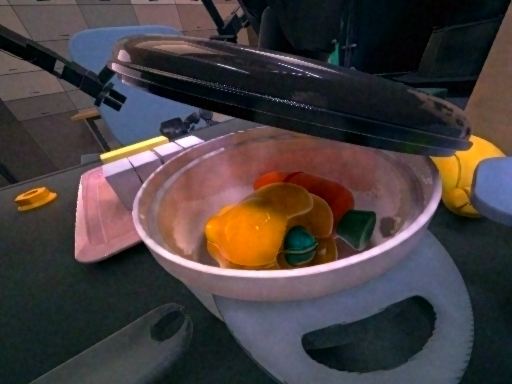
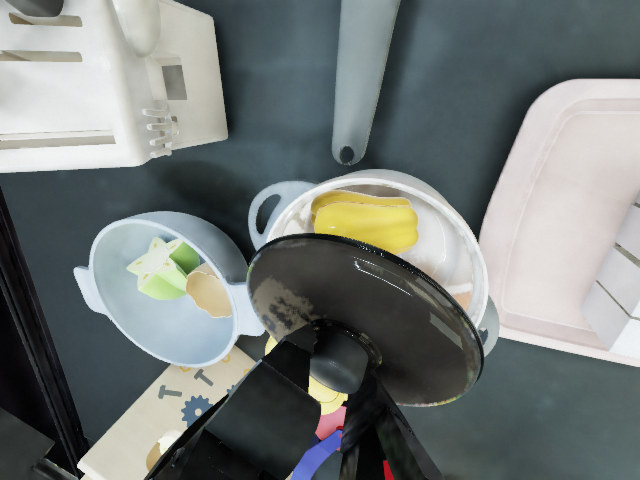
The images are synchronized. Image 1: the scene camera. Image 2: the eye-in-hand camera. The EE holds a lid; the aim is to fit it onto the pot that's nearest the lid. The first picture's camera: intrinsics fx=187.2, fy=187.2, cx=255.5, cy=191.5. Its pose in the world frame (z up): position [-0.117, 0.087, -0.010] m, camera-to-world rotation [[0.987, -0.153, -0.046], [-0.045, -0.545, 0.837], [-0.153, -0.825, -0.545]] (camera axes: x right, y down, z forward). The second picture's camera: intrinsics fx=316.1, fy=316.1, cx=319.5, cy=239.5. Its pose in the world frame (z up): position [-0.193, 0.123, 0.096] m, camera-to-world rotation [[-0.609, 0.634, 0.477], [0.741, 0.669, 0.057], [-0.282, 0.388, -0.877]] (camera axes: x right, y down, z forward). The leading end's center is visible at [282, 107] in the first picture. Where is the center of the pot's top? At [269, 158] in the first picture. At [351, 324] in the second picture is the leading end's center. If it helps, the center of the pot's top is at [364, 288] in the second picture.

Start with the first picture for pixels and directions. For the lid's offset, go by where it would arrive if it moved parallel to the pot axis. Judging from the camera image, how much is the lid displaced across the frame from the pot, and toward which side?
7.6 mm toward the right

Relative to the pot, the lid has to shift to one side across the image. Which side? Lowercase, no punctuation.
left

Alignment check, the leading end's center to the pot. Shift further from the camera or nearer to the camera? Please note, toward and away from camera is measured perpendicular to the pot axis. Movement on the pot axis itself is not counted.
Nearer

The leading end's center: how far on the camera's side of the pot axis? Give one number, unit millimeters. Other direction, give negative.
-4.2

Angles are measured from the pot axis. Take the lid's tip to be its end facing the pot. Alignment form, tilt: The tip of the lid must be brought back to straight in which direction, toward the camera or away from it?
The tip must be brought back 6° away from the camera.

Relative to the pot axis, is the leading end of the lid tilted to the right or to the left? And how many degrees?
20° left
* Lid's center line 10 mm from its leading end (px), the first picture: [289, 79]
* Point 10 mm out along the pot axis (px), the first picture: [267, 136]
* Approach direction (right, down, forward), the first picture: [0.15, 0.82, 0.54]
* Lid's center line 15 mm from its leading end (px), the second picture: [339, 351]
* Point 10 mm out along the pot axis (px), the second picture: [361, 299]
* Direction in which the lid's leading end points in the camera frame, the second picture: [0.43, -0.62, 0.65]
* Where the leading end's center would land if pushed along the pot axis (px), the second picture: [358, 301]
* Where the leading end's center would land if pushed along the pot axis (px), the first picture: [285, 152]
